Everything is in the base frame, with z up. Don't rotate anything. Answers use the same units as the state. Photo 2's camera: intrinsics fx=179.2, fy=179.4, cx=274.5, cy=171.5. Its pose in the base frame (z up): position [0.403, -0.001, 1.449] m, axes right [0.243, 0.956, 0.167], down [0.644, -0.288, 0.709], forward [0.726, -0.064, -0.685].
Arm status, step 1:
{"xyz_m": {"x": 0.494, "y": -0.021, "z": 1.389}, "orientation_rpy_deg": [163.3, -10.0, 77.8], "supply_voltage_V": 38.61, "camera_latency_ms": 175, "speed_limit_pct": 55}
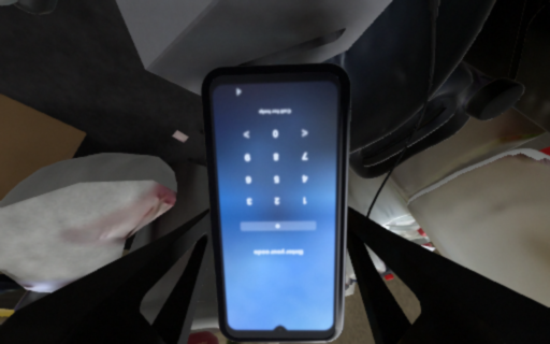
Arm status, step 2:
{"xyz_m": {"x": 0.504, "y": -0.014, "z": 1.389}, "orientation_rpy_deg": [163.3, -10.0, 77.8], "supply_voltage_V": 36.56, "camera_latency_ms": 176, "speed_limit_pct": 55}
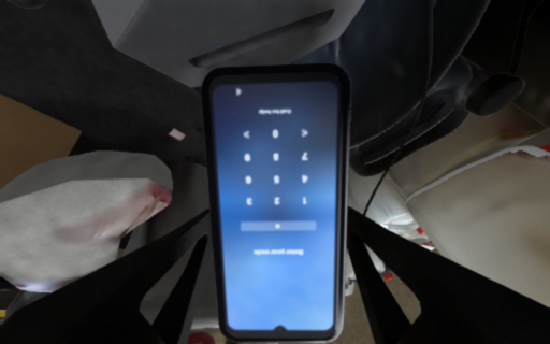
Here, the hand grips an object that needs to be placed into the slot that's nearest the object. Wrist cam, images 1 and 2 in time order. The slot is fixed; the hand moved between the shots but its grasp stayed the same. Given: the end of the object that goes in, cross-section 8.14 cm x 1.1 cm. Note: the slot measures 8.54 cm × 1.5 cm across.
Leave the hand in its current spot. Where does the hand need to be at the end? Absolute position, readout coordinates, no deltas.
{"x": 0.504, "y": -0.014, "z": 1.389}
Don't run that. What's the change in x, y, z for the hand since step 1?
{"x": 0.010, "y": 0.007, "z": 0.000}
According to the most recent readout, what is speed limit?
55%
